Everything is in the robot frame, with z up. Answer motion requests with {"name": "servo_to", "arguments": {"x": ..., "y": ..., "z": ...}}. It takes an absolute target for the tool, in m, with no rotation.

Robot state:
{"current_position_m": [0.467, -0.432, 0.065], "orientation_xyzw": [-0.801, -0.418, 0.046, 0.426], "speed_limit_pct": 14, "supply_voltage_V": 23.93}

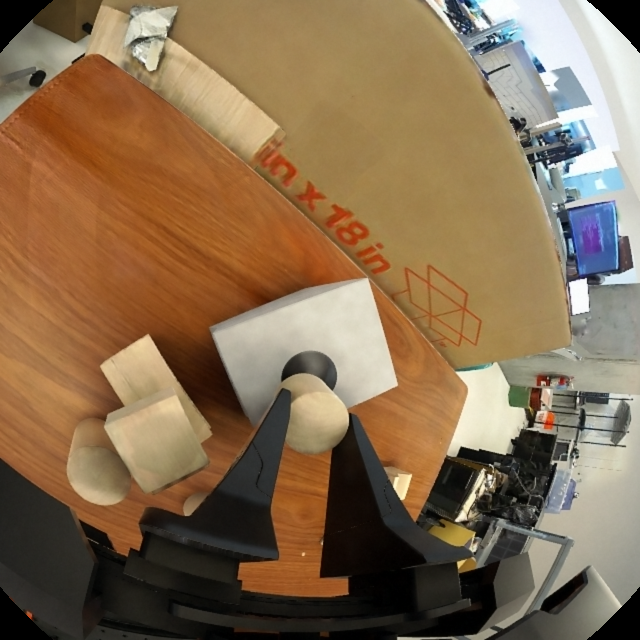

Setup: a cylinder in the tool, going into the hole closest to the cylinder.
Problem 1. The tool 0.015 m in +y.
{"name": "servo_to", "arguments": {"x": 0.467, "y": -0.417, "z": 0.065}}
